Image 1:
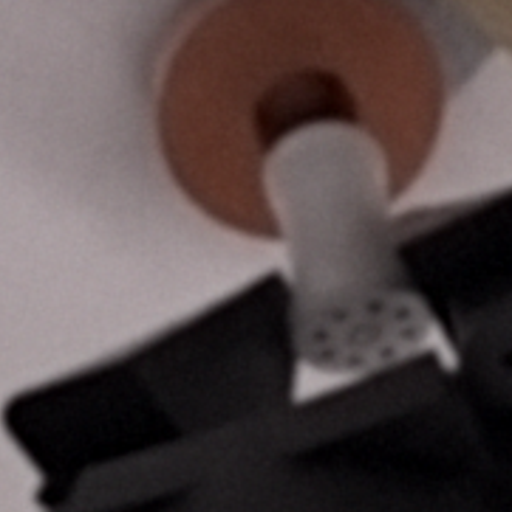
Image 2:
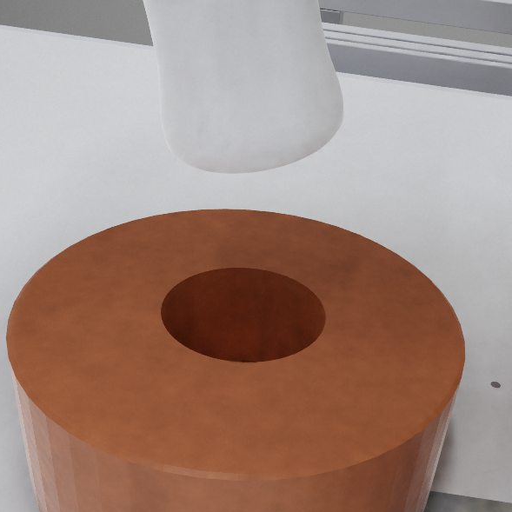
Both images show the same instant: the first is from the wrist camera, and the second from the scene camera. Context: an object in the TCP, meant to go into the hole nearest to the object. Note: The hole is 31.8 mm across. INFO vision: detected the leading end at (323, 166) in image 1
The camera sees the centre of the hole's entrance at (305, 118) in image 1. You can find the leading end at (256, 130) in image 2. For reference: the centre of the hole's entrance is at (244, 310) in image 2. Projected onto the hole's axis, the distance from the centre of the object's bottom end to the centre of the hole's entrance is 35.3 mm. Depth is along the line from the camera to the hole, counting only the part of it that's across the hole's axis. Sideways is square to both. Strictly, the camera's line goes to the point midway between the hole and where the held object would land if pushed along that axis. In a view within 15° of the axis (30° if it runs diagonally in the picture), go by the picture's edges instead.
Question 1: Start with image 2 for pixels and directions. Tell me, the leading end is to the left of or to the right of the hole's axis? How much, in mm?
right, 0.4 mm
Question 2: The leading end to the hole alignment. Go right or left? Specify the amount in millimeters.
left, 0.4 mm
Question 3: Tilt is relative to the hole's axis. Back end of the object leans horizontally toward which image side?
Left
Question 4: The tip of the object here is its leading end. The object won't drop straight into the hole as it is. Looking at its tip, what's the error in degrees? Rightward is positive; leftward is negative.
+13°
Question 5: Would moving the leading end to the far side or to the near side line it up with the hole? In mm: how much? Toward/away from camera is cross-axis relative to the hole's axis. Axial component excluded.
near side, 3.0 mm
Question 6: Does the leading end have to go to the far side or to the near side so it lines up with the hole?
near side
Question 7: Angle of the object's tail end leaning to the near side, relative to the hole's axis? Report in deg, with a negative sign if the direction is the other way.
6
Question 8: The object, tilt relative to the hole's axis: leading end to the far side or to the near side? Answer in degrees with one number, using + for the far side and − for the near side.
6
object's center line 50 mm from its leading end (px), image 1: (359, 316)
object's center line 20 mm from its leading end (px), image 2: (233, 10)
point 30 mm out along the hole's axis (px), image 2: (251, 167)
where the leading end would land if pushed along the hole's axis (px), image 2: (247, 302)
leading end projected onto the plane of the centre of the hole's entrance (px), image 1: (298, 112)
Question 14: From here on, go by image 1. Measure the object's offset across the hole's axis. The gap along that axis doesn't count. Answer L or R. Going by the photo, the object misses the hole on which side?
L
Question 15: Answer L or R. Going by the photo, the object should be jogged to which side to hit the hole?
R
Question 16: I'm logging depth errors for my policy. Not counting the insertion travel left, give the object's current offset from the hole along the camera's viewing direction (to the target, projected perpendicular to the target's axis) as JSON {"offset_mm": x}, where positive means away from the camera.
{"offset_mm": -2.7}
